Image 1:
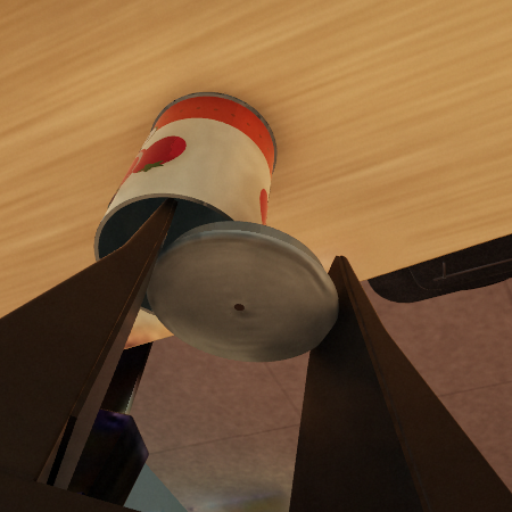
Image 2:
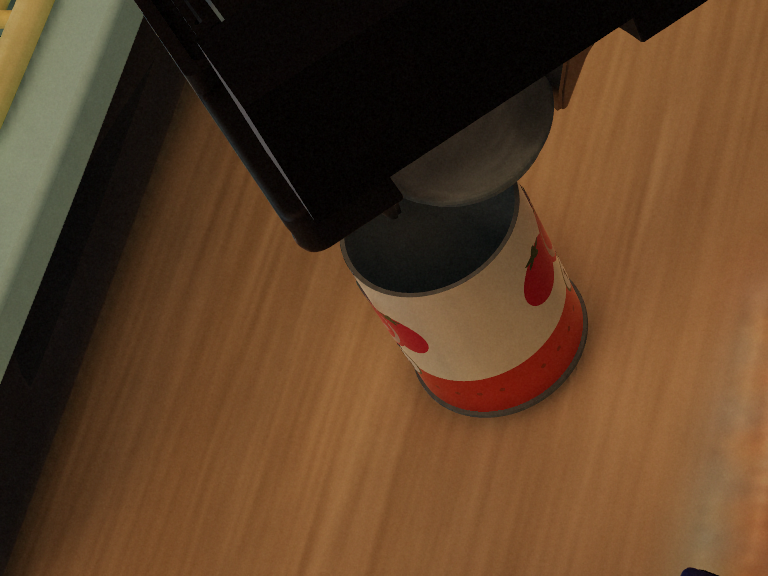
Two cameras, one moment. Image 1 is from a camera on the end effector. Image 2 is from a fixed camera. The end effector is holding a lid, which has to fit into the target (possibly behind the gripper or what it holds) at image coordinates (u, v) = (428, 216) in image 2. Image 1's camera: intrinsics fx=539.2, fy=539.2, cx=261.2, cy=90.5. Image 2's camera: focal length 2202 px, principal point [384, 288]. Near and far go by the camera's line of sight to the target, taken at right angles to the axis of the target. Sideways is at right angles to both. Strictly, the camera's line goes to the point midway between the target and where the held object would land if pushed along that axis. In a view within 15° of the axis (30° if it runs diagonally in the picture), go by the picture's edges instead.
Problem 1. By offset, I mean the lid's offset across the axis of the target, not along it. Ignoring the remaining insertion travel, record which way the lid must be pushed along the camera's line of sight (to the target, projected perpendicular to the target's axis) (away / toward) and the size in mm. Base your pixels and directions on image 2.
Toward, 11.1 mm

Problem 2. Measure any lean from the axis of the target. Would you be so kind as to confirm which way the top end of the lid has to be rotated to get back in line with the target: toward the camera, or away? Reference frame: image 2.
Away

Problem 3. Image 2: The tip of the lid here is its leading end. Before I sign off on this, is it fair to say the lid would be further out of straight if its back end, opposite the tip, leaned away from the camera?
No

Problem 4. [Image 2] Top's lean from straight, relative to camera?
6° toward the camera.

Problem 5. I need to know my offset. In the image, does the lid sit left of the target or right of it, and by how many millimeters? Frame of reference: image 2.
Right of it, 16.5 mm

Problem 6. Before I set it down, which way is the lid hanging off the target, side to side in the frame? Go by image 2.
Right
